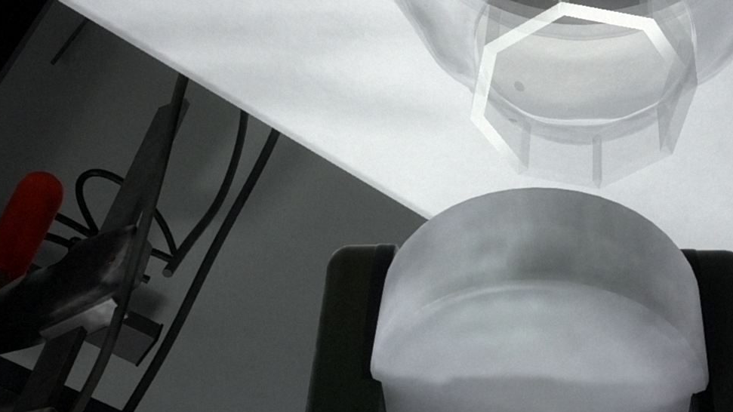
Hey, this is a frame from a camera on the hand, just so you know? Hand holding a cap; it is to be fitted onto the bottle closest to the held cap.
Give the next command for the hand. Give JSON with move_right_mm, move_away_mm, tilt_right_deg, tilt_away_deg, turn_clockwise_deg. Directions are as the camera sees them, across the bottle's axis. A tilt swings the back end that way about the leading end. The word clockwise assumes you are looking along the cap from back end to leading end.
{"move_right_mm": 3.7, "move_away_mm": -5.6, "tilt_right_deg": -1, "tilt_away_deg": 0, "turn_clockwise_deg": 0}
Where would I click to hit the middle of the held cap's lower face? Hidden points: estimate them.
(540, 302)
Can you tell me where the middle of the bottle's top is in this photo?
(583, 102)
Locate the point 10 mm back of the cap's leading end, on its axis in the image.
(537, 383)
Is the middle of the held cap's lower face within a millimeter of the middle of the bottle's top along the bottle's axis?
no
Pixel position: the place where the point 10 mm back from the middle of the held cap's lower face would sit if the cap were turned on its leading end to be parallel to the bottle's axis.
(536, 382)
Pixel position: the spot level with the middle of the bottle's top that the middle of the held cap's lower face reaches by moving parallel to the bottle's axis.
(547, 143)
